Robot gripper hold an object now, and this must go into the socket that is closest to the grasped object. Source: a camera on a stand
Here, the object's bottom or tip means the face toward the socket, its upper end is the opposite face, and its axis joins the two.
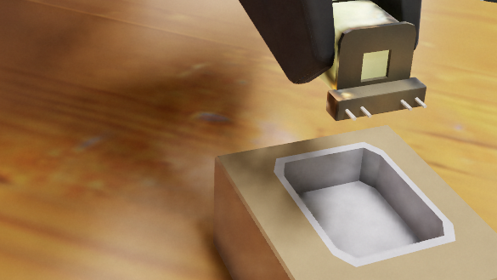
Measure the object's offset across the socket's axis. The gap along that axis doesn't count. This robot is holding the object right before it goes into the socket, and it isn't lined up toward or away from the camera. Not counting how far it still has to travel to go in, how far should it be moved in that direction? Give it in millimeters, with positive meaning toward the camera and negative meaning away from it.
+1 mm

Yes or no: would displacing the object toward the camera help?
Yes

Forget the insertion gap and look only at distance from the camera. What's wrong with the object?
Too far from the camera.

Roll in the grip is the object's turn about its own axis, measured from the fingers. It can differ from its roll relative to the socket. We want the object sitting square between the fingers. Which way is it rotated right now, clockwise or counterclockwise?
Right now it's rotated clockwise, by 2°.

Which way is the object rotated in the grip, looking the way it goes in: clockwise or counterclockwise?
clockwise

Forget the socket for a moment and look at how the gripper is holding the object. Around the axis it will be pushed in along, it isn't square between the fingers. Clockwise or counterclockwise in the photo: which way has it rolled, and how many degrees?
clockwise, 2 degrees

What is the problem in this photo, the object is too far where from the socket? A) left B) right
A
